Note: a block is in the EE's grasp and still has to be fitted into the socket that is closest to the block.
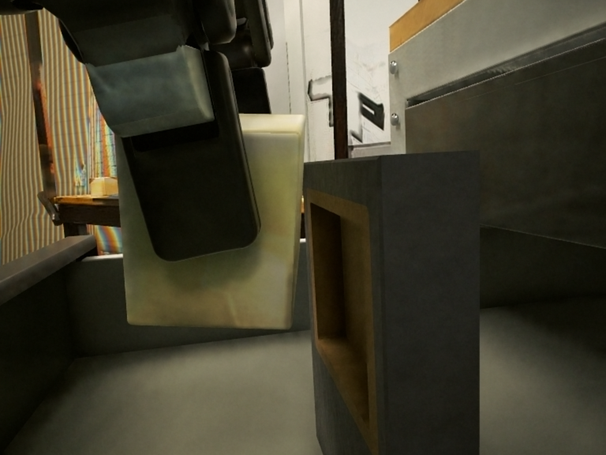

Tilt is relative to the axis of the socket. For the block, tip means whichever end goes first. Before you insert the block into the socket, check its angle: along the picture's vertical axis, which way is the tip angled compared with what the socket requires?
Down
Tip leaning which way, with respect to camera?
Toward the camera.
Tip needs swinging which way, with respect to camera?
Away from the camera.
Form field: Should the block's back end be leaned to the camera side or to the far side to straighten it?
The back end should be leaned 10° to the camera side.
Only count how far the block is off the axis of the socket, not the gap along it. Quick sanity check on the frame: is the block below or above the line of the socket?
Above
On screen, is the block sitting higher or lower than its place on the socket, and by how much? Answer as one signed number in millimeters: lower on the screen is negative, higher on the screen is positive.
+26 mm
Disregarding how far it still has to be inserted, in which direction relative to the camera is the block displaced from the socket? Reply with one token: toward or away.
toward
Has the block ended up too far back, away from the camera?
No
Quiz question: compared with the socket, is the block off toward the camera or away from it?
Toward it
